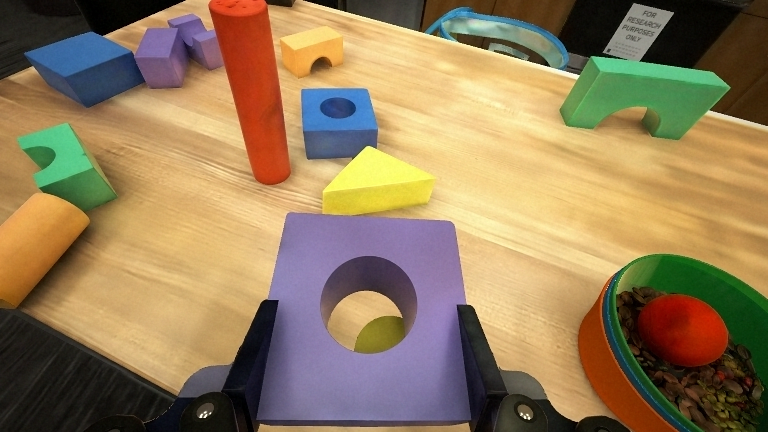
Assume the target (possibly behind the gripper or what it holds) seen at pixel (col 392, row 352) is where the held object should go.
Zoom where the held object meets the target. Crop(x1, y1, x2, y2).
crop(230, 182, 480, 432)
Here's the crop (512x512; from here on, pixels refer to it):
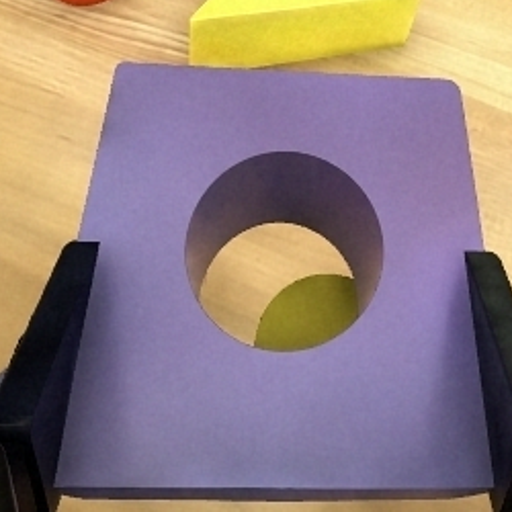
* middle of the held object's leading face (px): (278, 301)
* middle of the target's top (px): (332, 349)
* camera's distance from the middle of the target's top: 17.8 cm
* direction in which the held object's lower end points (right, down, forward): [-0.08, 0.56, 0.82]
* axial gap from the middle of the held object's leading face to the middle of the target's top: 16 mm
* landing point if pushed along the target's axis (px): (275, 323)

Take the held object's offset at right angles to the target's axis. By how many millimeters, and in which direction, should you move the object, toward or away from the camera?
2 mm toward the camera

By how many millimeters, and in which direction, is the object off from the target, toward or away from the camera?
2 mm away from the camera

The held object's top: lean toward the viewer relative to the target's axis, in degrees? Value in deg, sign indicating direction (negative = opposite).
3.4

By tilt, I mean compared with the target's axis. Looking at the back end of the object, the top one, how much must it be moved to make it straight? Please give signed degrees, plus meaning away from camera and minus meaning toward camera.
+3.4°
